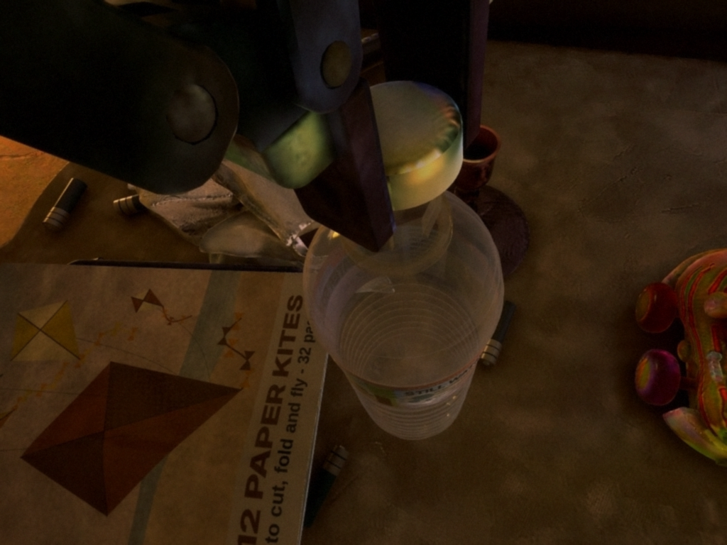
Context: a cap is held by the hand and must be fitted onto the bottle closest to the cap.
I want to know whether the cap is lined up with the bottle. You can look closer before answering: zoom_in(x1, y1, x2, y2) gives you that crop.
zoom_in(290, 80, 510, 300)
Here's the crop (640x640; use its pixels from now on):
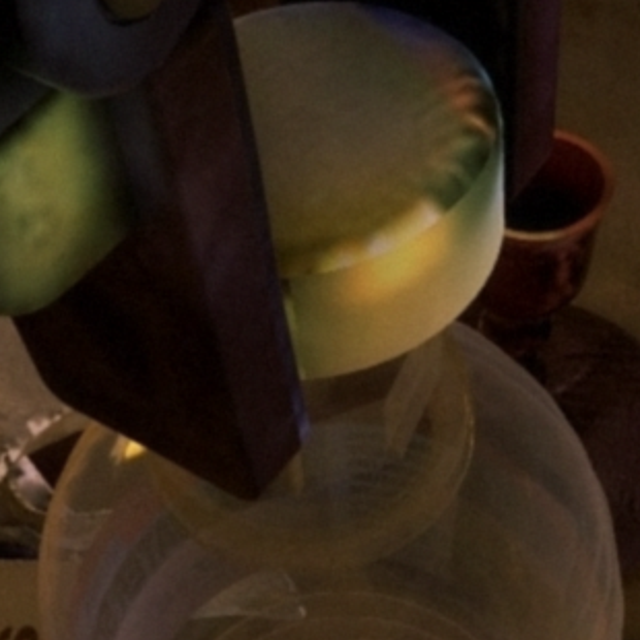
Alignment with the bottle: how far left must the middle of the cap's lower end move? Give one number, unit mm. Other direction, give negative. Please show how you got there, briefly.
Bottom at [309, 234], bottle at [293, 326]
Gap along the axis ≈ 7.7 mm
Pushed straight on, it lands at [315, 301]
Its miss has a component of 24.1 px right
Scale that way ≈ 12.25 px/mm
Offset = 24.1 / 12.25 = 2.0 mm
Answer: 2.0
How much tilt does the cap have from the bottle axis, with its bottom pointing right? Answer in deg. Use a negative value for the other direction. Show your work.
Bottom at [309, 234]
10 mm back along its center line: [292, 129]
If it were straight, that would be at [301, 132]
The difference has a component of 7.7 px left
At about 14.33 px/mm, that's 7.7 / 14.33 = 0.5 mm
Its back end leans asin(0.5 / 10) = 3° that way, so its bottom points right
Answer: 3
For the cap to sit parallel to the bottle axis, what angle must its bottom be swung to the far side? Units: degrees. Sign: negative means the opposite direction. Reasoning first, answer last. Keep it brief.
If it were straight, the cap would be seen about 44° from end-on
It's seen about 47° from end-on
Its back end leans 47 - 44 = 3° to the far side, so its bottom points to the near side
Answer: 3
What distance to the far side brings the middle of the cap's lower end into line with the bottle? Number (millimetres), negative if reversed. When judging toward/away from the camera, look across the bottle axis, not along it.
-2.4
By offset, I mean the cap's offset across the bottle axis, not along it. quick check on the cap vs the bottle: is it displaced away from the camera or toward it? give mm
away from the camera, 2.4 mm
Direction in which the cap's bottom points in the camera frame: [0.18, 0.52, 0.83]
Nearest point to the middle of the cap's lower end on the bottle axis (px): [286, 261]
